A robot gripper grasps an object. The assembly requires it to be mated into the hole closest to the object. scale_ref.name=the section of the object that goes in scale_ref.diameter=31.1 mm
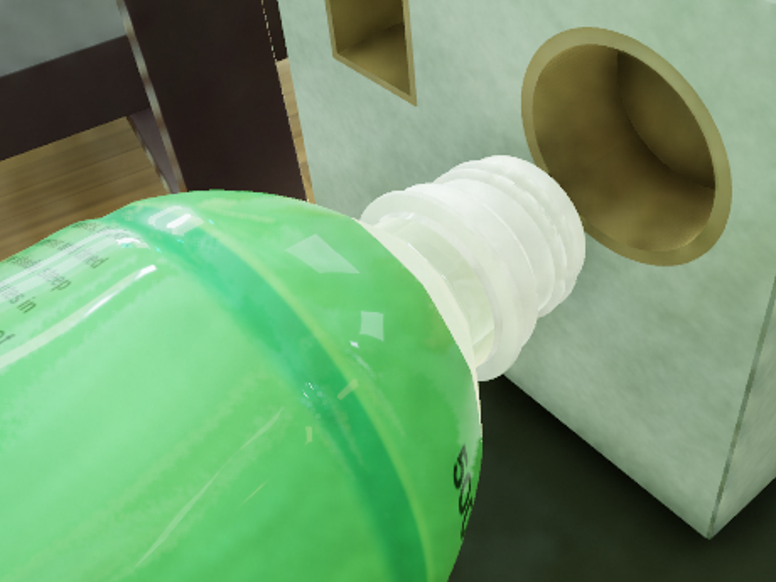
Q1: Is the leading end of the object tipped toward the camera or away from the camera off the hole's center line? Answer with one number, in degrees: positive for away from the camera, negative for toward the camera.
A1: 10
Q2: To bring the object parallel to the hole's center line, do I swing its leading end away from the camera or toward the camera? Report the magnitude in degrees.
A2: 10° toward
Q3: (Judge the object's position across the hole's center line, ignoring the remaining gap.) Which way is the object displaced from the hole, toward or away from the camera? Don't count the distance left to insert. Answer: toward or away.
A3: away
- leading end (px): (521, 223)
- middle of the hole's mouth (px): (615, 151)
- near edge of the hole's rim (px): (686, 104)
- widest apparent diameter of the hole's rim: 230 px
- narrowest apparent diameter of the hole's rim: 152 px
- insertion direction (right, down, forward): [0.79, -0.47, 0.40]
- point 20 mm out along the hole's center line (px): (523, 210)
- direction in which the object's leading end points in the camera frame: [0.70, -0.44, 0.56]
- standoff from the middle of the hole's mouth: 11.6 mm
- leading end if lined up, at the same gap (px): (563, 185)
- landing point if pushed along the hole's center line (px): (569, 192)
